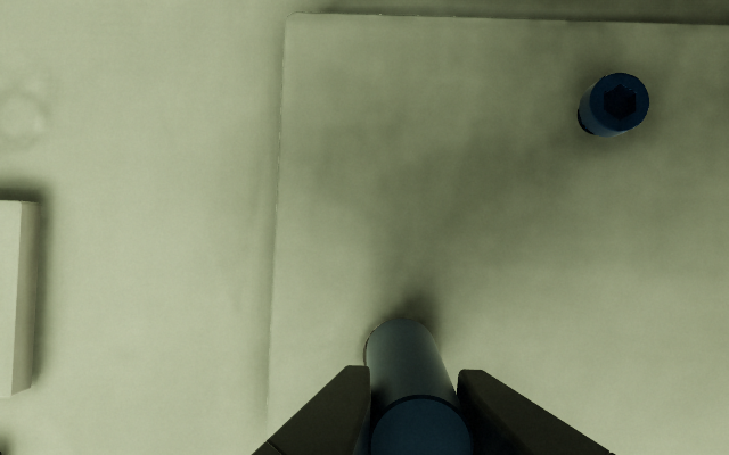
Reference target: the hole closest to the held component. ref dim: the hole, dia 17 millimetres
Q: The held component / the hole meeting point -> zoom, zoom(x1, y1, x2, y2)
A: zoom(290, 215, 530, 455)
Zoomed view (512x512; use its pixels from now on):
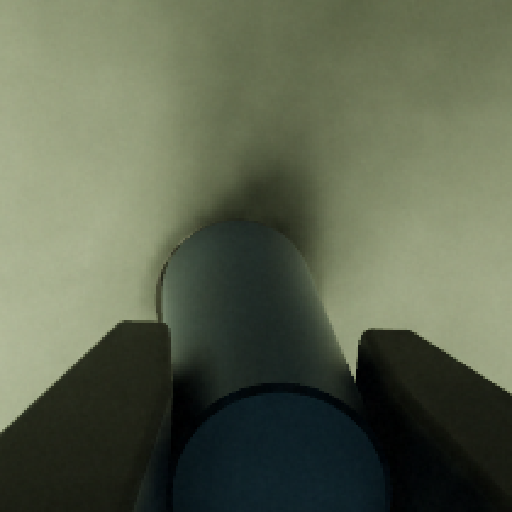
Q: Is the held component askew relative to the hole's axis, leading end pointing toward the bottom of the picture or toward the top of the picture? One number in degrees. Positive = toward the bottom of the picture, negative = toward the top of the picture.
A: -6
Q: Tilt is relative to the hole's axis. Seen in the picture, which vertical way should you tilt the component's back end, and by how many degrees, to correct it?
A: Up, 6°
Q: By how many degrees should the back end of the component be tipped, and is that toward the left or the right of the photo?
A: 2°, toward the left.
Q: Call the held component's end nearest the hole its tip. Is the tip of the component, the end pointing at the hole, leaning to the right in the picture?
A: No
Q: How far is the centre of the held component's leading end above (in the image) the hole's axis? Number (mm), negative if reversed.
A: 2.0
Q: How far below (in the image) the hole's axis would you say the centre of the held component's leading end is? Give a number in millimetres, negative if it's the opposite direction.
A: -2.0
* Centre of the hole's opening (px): x=233, y=300
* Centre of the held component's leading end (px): x=236, y=290
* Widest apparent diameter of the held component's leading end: 149 px
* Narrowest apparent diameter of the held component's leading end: 144 px
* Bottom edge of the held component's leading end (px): x=236, y=362
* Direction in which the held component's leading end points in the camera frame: [0.00, -0.09, 1.00]
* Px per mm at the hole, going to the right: 9.0
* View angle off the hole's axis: 11 deg
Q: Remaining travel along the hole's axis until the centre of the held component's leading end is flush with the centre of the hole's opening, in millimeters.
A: Can't tell exactly from nearly end-on: about 0 to 15 mm. A side view would help.
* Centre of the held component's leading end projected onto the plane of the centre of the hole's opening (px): x=235, y=282
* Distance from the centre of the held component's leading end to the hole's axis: 2.0 mm
